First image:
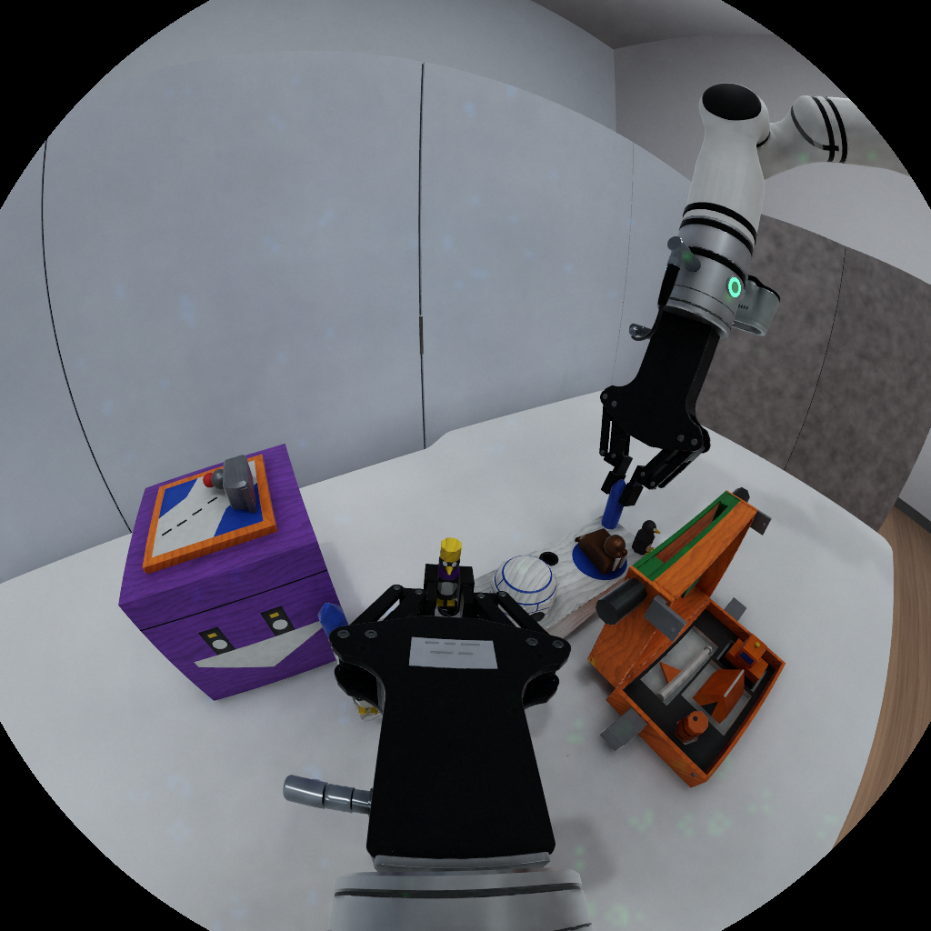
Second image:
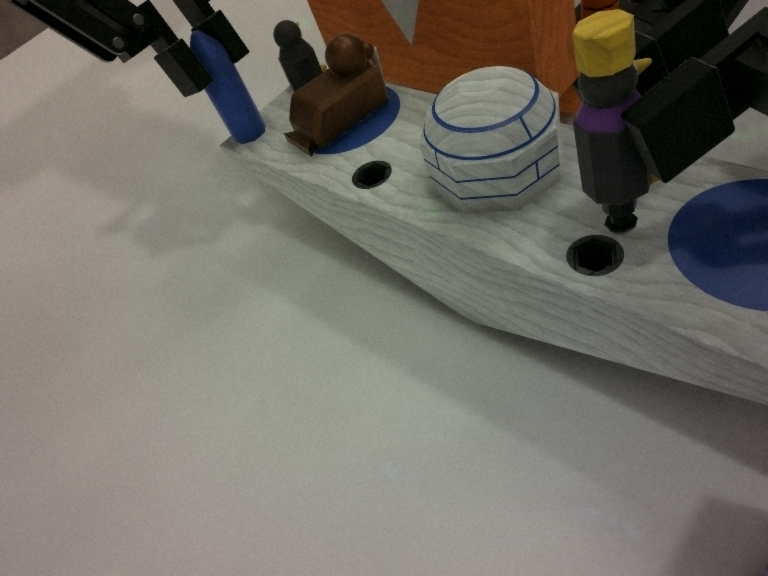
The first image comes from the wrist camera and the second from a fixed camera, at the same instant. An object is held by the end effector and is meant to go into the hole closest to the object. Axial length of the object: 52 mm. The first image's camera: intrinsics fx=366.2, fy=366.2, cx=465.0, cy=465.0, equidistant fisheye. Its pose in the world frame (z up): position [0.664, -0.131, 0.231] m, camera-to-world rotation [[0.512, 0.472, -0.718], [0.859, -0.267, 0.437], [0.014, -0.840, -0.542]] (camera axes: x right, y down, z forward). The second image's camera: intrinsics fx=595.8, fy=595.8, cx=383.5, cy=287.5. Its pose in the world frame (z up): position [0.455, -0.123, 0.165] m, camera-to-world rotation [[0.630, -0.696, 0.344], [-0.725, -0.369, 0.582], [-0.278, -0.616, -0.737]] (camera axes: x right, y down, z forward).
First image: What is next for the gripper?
Tilt the object's back end 6° left, pivoting on its leading end. Move the object 3 mm right and 5 mm away from the camera. Then push it straight in.
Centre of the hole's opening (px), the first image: (449, 607)
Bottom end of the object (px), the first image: (443, 606)
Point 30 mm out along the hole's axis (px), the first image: (448, 576)
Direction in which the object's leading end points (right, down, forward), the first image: [-0.11, 0.85, 0.51]
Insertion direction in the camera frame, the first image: [-0.01, 0.84, 0.54]
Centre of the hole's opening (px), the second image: (594, 255)
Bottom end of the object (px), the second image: (621, 228)
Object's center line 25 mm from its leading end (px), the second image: (613, 142)
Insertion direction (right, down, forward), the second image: [0.28, 0.62, 0.74]
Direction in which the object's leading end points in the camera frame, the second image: [0.33, 0.67, 0.67]
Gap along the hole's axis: 9 mm
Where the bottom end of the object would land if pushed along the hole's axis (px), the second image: (621, 252)
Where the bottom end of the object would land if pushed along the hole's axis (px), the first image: (444, 615)

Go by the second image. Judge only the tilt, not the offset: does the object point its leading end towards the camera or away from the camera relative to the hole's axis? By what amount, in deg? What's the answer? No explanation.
4° towards

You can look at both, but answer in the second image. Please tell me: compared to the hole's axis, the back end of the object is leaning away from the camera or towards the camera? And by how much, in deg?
4° away
